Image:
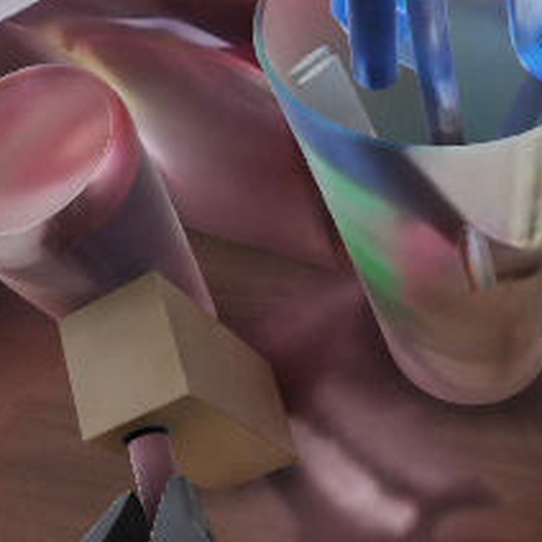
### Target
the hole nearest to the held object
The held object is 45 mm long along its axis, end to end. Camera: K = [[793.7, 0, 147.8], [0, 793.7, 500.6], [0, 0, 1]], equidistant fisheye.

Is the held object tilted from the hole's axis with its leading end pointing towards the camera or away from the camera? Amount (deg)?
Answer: 0 deg
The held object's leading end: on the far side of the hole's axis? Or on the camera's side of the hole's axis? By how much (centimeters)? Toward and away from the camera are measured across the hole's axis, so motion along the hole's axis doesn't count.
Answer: 0.5 cm to the camera's side
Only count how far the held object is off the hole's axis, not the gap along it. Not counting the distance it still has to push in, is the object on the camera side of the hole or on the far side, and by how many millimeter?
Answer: On the camera side, 5 mm.
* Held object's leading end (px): [148, 441]
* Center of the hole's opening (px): [145, 436]
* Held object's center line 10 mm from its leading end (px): [157, 480]
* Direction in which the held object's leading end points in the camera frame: [-0.23, -0.93, 0.30]
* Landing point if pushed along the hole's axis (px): [145, 428]
